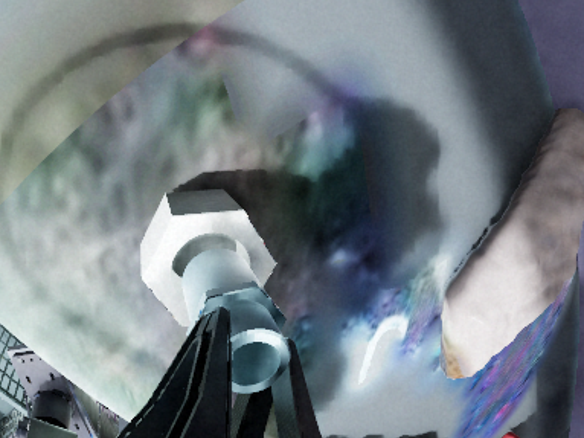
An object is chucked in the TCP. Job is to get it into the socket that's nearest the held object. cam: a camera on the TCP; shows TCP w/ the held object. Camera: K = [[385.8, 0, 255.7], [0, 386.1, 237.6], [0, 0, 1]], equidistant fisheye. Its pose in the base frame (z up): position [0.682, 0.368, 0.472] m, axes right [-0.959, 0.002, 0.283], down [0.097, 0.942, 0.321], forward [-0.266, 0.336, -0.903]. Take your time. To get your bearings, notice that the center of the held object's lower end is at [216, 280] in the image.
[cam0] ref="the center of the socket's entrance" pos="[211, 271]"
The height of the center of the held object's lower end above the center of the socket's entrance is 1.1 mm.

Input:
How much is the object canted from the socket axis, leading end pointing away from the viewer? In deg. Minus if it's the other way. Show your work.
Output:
Leading end at [216, 280]
50 mm back along its center line: [244, 345]
If it were straight, that would be at [246, 343]
The difference has a component of 0.3 px away from the viewer
At about 2.36 px/mm, that's 0.3 / 2.36 = 0.1 mm
Its back end leans asin(0.1 / 50) = 0° that way
So: 0
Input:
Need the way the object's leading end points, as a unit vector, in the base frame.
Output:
[-0.01, -0.01, -1.00]
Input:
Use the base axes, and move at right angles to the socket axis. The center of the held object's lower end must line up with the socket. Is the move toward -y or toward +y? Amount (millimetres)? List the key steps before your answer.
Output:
Move to the right ≈ -0.6 mm, along [-0.94, -0.33, 0.00]
Move away from the viewer ≈ -4.7 mm, along [-0.33, 0.94, 0.00]
y: -0.6 × -0.33 + -4.7 × 0.94 = -4.2 mm
So: -y, 4.2 mm
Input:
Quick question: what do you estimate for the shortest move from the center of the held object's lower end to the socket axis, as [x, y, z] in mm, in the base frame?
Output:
[2.1, -4.3, 0.0]
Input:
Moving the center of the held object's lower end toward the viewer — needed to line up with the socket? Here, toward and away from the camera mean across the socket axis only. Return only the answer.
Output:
Yes
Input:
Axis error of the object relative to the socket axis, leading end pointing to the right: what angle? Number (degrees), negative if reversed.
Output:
1
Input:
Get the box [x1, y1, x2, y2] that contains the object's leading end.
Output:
[181, 247, 250, 311]
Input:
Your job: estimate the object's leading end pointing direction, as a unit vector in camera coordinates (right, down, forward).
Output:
[-0.27, -0.33, 0.90]
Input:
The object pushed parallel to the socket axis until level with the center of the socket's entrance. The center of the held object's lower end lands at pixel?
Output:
[216, 279]
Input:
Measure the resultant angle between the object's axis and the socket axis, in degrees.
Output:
1°
